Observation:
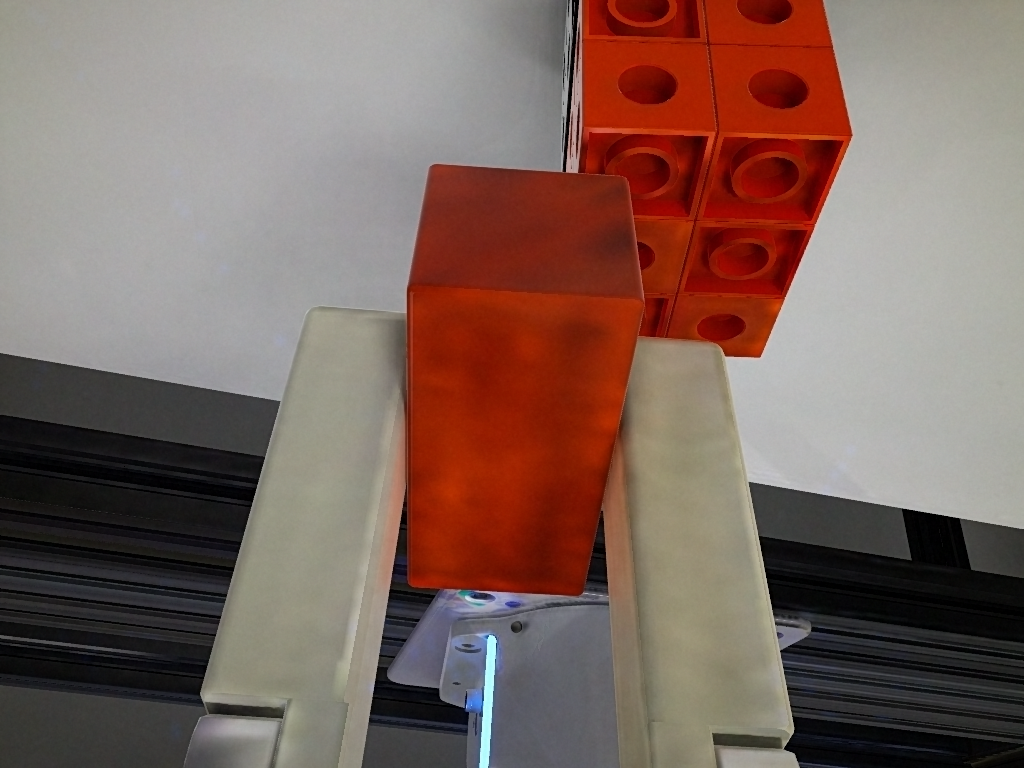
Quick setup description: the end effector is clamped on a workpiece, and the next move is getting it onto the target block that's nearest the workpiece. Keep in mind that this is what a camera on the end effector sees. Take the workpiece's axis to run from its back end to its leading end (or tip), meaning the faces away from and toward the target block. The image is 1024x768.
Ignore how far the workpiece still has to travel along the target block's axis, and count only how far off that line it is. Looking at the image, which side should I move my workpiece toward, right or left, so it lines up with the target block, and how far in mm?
Right, 28.3 mm
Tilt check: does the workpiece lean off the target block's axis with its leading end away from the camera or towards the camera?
Away
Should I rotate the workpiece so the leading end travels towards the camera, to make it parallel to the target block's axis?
Yes
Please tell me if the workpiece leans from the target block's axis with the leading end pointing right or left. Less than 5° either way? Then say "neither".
neither
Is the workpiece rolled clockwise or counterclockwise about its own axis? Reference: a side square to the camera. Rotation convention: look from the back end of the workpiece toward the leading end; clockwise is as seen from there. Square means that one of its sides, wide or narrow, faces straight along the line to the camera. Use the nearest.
Clockwise
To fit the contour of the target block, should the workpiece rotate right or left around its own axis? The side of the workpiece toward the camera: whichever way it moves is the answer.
Left
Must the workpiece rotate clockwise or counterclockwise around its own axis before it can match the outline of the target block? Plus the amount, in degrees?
Counterclockwise, 3°
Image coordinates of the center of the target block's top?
x=685, y=260
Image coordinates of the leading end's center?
x=513, y=333
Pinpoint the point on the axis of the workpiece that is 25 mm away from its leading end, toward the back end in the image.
x=509, y=445
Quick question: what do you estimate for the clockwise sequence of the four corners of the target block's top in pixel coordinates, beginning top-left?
x=580, y=124, x=856, y=133, x=761, y=359, x=559, y=352
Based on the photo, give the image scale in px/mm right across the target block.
6.0
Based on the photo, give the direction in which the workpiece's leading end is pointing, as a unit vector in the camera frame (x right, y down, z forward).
[0.02, -0.67, 0.74]
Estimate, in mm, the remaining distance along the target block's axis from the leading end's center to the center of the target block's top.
15.2 mm
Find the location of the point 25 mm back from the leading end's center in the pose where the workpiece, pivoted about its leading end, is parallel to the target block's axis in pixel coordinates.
x=506, y=472
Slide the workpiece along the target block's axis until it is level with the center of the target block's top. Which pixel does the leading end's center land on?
x=516, y=260
